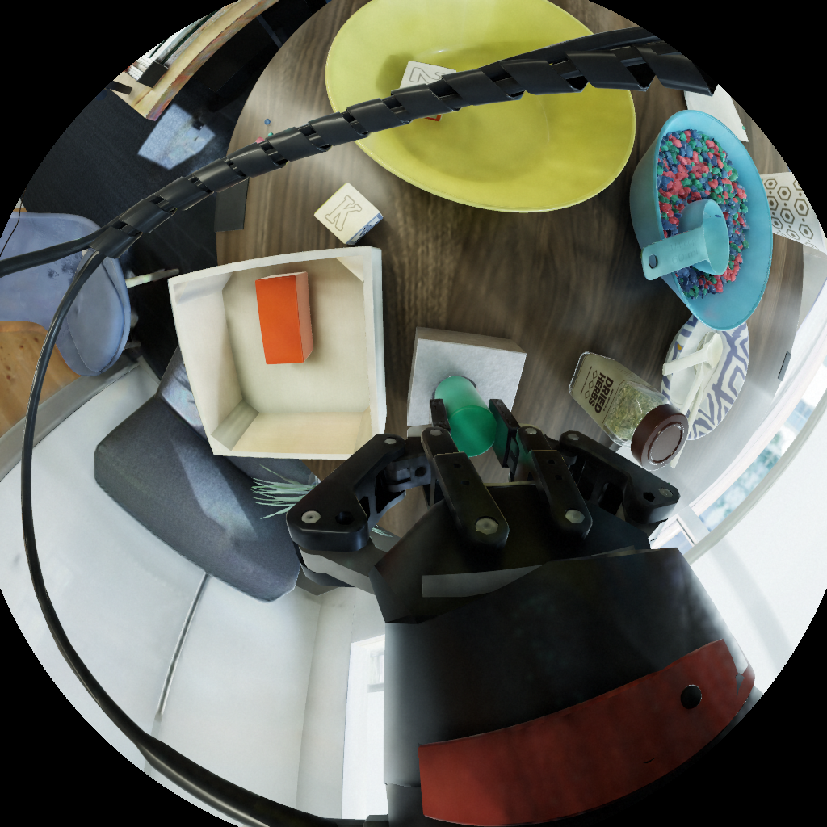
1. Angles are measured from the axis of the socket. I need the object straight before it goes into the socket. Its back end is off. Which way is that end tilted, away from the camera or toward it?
Toward the camera.
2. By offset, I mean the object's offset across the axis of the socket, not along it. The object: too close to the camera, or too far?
Too close
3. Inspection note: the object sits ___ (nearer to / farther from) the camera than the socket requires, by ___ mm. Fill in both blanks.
Nearer to, 2.9 mm
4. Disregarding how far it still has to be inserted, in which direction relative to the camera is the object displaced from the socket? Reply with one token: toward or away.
toward
